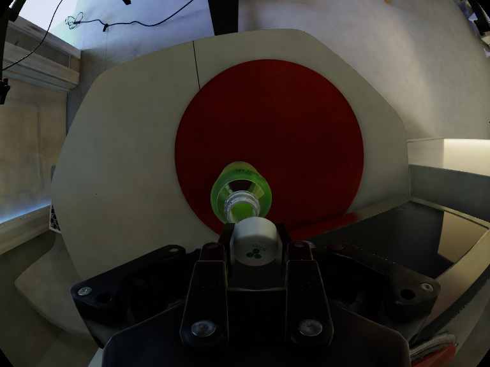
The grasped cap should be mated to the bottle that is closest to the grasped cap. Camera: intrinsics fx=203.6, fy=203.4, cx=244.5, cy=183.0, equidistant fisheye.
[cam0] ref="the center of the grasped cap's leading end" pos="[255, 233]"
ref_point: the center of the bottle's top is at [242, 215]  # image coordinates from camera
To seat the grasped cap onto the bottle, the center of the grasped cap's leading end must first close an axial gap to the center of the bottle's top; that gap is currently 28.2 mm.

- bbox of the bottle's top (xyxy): [227, 200, 258, 229]
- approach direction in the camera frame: [-0.04, -0.16, 0.99]
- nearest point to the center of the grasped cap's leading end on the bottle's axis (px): [243, 228]
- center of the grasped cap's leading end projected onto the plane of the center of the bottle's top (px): [252, 219]
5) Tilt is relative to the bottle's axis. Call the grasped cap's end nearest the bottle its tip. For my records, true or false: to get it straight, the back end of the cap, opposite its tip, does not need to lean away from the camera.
True
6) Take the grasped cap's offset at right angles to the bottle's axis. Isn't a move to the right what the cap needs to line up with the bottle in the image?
No
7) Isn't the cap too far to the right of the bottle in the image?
Yes
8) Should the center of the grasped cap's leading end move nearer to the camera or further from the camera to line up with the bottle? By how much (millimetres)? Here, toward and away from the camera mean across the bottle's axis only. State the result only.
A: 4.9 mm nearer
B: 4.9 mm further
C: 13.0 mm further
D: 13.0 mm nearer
A
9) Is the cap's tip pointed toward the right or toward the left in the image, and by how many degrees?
Toward the right, 7°
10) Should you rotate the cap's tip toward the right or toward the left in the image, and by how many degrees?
Toward the left, 7°
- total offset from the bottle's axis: 8.6 mm
